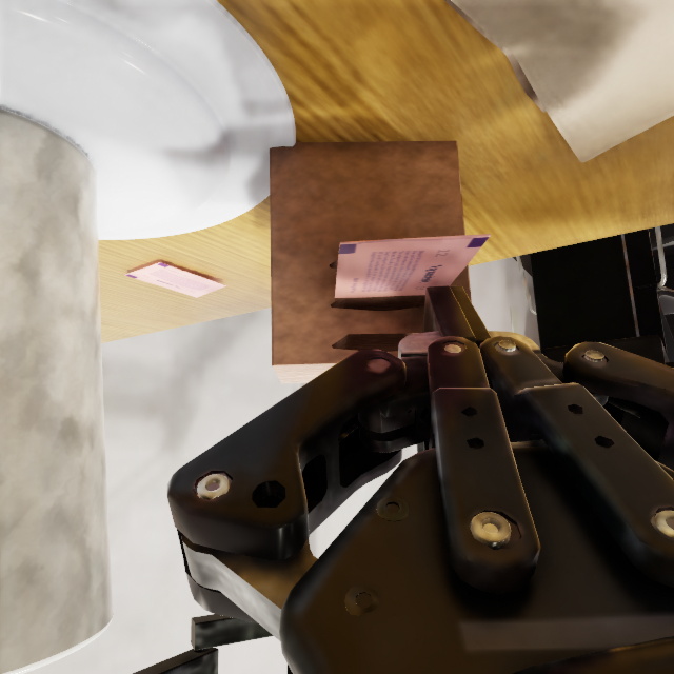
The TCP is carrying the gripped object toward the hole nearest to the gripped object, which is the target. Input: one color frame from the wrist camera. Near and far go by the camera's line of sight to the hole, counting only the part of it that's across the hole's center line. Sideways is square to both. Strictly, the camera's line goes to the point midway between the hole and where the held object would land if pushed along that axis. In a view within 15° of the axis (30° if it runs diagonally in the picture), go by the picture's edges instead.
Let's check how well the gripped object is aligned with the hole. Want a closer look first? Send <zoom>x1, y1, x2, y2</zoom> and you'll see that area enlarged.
<zoom>260, 130, 490, 360</zoom>
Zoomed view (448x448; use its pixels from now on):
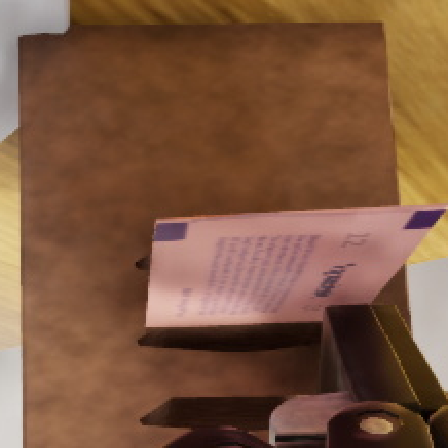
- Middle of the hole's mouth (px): (248,334)
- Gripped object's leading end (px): (251,323)
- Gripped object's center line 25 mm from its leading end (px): (268,288)
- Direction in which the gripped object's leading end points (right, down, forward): [0.00, 0.13, 0.99]
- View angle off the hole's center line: 17°
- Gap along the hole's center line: 7 mm
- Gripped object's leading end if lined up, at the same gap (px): (253,323)
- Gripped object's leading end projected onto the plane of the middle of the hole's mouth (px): (246,334)

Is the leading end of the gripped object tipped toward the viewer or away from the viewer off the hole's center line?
Away
